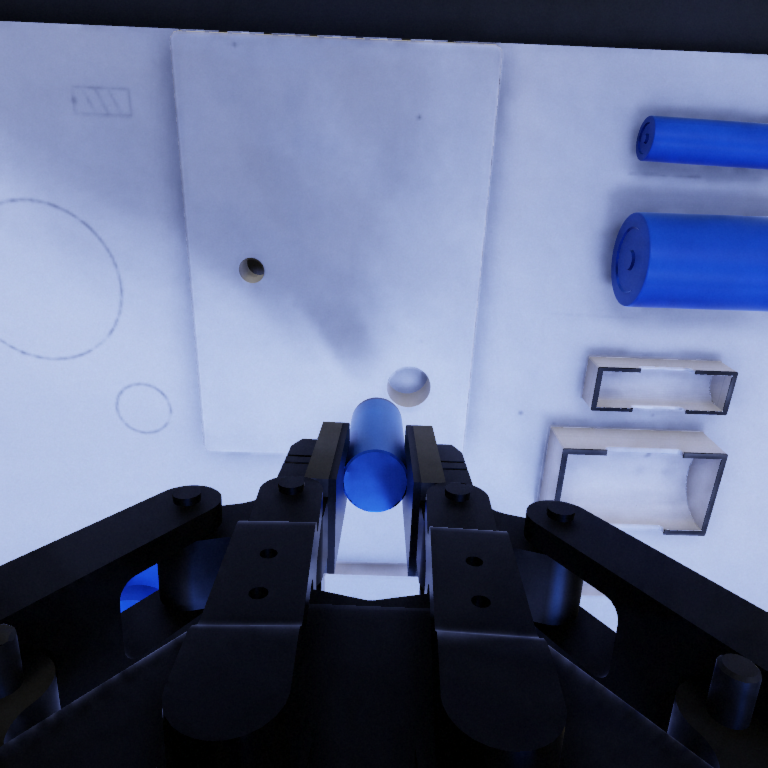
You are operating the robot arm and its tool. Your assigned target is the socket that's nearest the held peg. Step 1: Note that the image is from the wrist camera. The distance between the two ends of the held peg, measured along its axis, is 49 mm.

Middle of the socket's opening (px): [408, 387]
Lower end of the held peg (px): [376, 421]
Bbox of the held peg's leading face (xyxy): [351, 397, 401, 445]
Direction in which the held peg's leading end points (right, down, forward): [0.00, -0.24, 0.97]
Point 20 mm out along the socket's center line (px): [410, 408]
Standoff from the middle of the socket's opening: 44 mm
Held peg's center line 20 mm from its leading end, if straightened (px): [376, 451]
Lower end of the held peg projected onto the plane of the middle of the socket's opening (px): [377, 372]
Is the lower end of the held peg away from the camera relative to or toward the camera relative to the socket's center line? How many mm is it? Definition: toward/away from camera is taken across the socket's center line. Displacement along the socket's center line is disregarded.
7 mm toward
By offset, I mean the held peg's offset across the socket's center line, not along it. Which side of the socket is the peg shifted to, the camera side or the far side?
The camera side, 7 mm.
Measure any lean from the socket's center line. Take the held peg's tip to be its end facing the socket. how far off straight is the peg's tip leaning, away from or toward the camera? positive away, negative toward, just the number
+8°
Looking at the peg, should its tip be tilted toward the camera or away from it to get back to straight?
toward
